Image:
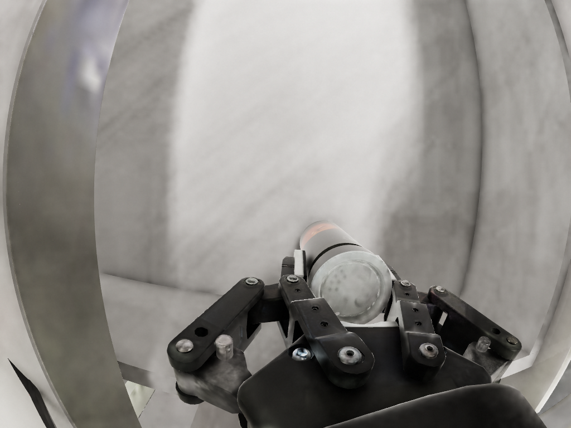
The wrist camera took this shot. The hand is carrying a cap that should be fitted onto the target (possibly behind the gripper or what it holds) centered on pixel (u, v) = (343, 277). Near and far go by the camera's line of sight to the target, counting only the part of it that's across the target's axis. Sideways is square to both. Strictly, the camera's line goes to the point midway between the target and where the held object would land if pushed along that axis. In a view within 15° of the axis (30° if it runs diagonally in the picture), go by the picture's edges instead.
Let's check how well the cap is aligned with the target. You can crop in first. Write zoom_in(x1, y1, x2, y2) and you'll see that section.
zoom_in(280, 220, 400, 340)
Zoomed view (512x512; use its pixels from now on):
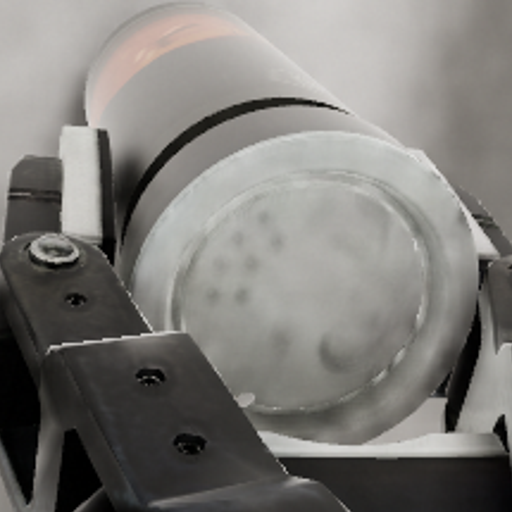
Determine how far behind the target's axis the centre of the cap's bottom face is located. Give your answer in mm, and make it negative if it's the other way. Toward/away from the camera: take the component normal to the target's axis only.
-2.1
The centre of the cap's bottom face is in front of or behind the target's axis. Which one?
in front
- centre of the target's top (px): [272, 245]
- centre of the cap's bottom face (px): [286, 266]
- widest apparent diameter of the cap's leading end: 332 px
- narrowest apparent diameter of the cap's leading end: 294 px
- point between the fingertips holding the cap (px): [232, 190]
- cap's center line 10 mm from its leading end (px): [304, 299]
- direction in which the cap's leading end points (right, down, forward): [0.02, -0.12, 0.99]
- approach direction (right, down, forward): [0.00, -0.13, 0.99]
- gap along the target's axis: 11.8 mm
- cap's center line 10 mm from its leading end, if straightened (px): [305, 300]
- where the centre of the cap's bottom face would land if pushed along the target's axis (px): [266, 232]
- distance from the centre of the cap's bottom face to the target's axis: 2.1 mm
